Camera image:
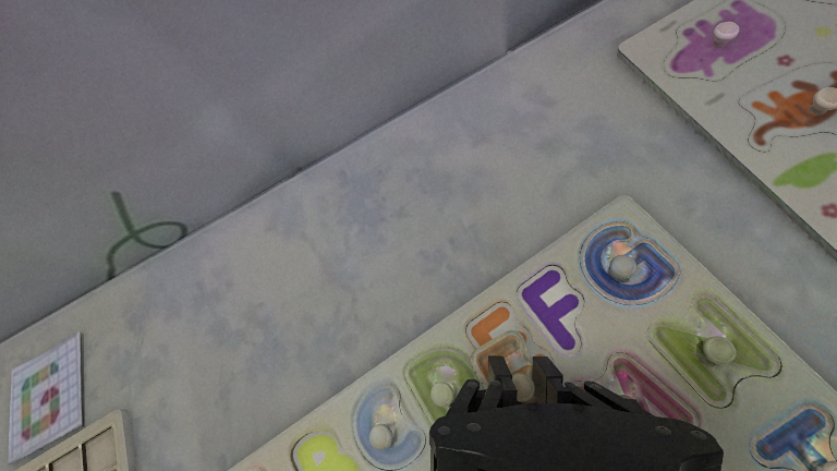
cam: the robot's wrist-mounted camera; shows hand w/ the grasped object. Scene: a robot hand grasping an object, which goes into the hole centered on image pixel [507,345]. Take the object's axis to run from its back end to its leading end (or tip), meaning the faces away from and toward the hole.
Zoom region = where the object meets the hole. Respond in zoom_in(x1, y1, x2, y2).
zoom_in(400, 221, 650, 471)
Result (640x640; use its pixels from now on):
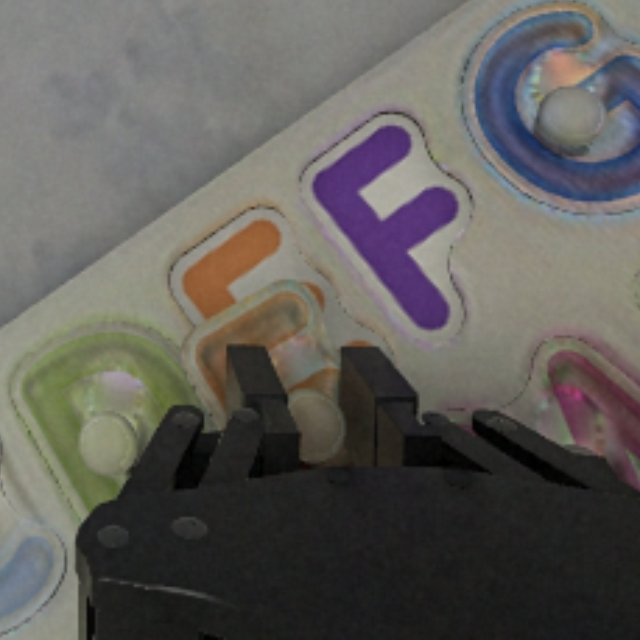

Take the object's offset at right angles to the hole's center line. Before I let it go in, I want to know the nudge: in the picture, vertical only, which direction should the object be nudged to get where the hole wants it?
Up

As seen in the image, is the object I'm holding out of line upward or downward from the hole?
downward

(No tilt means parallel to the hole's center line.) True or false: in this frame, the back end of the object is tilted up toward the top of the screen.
True

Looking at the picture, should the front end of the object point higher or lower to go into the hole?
higher

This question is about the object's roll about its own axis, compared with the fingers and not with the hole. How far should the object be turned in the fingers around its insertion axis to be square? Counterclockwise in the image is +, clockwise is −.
-31°

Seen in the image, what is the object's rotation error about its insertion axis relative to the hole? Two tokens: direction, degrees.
clockwise 4

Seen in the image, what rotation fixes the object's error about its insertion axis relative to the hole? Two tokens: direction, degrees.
anticlockwise 4

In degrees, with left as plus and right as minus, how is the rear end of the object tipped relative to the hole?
-15°

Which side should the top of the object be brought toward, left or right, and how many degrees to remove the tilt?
Left, 15°
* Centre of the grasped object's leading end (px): x=298, y=410
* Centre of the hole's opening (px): x=276, y=319
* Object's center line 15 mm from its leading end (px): x=316, y=404
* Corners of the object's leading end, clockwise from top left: x=167, y=345, x=291, y=267, x=436, y=478, x=305, y=571
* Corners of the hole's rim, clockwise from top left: x=154, y=274, x=264, y=190, x=410, y=368, x=289, y=461
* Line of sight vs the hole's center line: 5°
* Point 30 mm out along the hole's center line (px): x=266, y=308
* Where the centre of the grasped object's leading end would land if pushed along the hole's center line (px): x=301, y=409
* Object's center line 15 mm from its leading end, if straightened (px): x=294, y=411
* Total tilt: 16°
